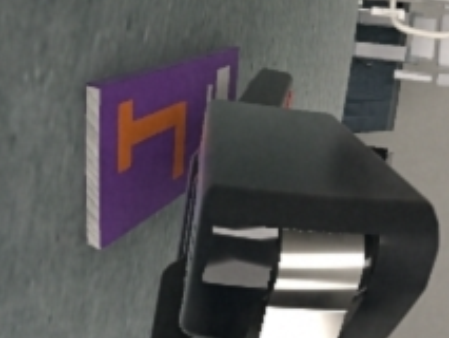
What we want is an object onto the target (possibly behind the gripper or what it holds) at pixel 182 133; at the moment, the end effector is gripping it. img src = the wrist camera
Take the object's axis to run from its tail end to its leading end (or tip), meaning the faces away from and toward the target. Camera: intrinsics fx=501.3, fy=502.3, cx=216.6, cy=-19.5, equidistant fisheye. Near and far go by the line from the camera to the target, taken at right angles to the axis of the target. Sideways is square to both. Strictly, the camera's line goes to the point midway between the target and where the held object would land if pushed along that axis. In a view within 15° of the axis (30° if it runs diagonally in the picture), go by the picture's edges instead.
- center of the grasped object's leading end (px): (221, 163)
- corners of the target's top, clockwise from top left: (100, 85), (240, 46), (231, 159), (100, 251)
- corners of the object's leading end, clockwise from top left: (257, 68), (239, 167), (168, 292), (190, 154)
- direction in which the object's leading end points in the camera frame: [-0.95, -0.18, 0.24]
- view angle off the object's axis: 81 deg
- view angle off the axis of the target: 63 deg
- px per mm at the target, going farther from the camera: 1.1
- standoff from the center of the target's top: 19 mm
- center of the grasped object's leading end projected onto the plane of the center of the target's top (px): (183, 153)
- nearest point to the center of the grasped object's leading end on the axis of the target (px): (221, 142)
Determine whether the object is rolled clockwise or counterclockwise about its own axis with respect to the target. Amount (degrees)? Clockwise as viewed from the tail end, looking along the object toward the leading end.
counterclockwise, 3 deg
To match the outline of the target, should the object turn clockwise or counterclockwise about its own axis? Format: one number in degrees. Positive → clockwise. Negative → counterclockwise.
+3
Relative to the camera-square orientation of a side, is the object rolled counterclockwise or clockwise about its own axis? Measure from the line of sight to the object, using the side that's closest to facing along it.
counterclockwise
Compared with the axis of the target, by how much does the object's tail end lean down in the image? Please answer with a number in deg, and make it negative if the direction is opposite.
+1
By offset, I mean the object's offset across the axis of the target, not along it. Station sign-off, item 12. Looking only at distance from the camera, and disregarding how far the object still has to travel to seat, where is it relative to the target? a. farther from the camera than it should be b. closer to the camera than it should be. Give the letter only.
a
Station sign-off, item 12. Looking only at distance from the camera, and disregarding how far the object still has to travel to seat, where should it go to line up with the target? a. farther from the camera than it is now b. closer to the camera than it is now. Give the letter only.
b
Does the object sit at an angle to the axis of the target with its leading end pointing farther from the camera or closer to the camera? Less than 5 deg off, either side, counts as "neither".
closer
